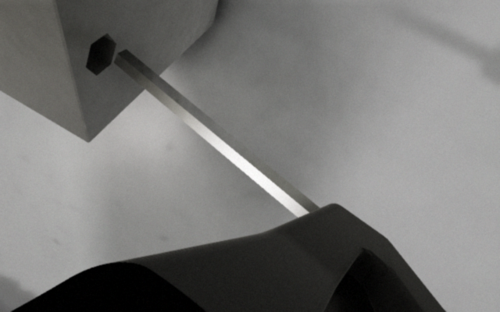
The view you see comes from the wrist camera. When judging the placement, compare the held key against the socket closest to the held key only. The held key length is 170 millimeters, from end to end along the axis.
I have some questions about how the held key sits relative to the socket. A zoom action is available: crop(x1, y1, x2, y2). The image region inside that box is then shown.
crop(40, 0, 220, 180)
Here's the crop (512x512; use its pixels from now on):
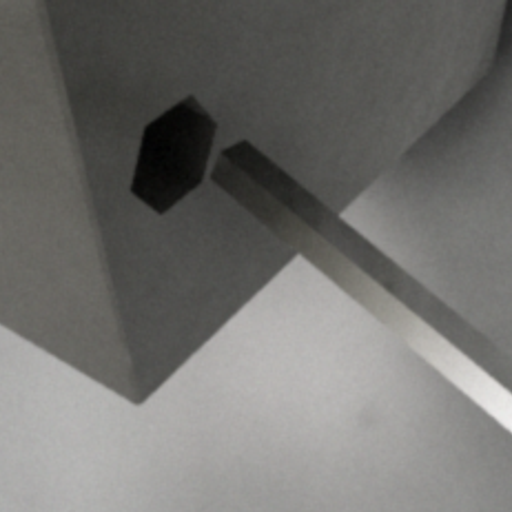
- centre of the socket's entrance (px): [175, 156]
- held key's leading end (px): [235, 165]
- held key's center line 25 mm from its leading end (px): [448, 343]
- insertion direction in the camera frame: [-0.86, -0.51, 0.02]
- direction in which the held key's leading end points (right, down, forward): [-0.76, -0.63, 0.18]
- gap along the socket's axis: 3.6 mm
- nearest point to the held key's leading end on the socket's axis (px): [212, 178]
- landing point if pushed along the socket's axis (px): [199, 144]

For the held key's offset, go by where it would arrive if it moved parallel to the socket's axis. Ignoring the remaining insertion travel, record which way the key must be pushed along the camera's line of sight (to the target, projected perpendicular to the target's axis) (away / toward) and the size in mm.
Toward, 2.3 mm

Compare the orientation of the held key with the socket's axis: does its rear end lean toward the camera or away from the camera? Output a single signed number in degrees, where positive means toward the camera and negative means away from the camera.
10

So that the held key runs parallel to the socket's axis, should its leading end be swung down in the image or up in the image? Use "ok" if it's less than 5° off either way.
down

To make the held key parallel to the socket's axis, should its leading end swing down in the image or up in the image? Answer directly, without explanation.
down
